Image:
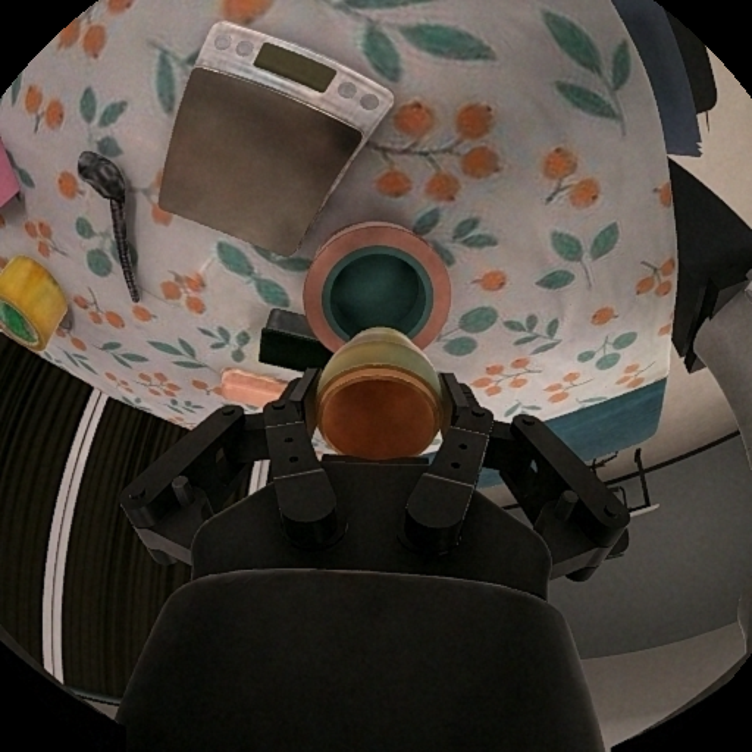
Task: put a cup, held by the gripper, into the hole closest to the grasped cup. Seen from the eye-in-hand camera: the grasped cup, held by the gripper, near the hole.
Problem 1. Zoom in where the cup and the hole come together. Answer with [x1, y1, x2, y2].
[210, 180, 510, 480]
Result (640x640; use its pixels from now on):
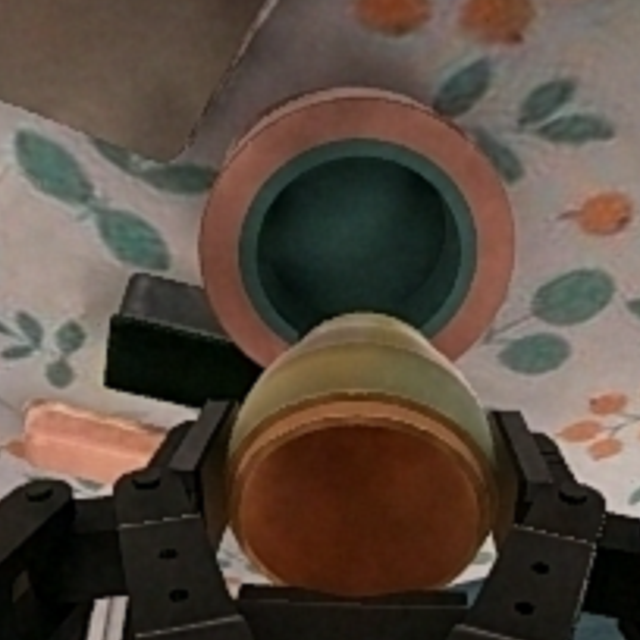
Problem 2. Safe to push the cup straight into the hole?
Not yet. Swing the cup's rear end 5.3° right, pivoting on its leading end. Shift the cup 4.0 mm right and 24.5 mm towards the camera. Then push it straight in.
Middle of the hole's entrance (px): [359, 257]
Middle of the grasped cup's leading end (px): [365, 381]
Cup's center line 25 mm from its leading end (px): [362, 435]
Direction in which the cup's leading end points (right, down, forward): [0.03, -0.54, 0.84]
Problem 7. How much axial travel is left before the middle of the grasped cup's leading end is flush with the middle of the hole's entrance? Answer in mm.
Hard to tell from this far: probably 10 to 30 mm. A closer look would settle it.
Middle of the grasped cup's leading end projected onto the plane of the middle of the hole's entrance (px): [358, 336]
